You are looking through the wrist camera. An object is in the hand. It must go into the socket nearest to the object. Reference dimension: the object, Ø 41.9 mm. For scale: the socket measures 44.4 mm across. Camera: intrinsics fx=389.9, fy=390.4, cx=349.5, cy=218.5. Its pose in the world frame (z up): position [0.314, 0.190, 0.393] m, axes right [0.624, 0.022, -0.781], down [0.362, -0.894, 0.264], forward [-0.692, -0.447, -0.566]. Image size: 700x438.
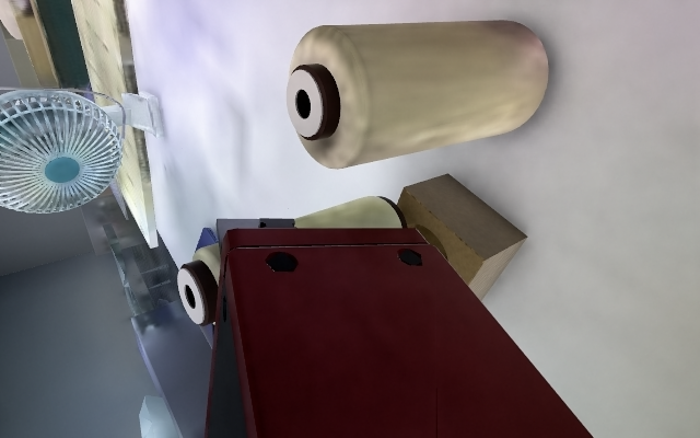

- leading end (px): [382, 227]
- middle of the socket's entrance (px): [420, 258]
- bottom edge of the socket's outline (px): [434, 291]
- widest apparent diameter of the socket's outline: 73 px
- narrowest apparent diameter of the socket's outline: 48 px
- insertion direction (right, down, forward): [0.78, -0.26, 0.57]
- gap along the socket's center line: 14.8 mm
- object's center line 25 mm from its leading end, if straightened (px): [351, 239]
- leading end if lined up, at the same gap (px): [403, 266]
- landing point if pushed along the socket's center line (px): [399, 220]
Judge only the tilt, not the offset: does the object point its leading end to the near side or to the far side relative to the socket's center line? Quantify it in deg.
7° to the far side
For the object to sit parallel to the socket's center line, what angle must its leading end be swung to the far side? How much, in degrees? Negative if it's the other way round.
-7
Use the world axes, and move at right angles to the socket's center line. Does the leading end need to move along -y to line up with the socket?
yes
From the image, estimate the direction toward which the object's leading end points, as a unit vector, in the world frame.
[-0.09, -0.08, -0.99]
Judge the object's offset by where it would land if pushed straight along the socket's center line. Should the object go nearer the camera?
Yes
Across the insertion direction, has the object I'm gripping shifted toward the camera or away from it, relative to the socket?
It has shifted away from the camera.
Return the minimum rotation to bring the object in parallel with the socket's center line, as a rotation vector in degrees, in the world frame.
[5, -5, 0]
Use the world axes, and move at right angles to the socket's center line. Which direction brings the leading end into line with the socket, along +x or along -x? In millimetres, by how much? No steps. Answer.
19.7 mm +x
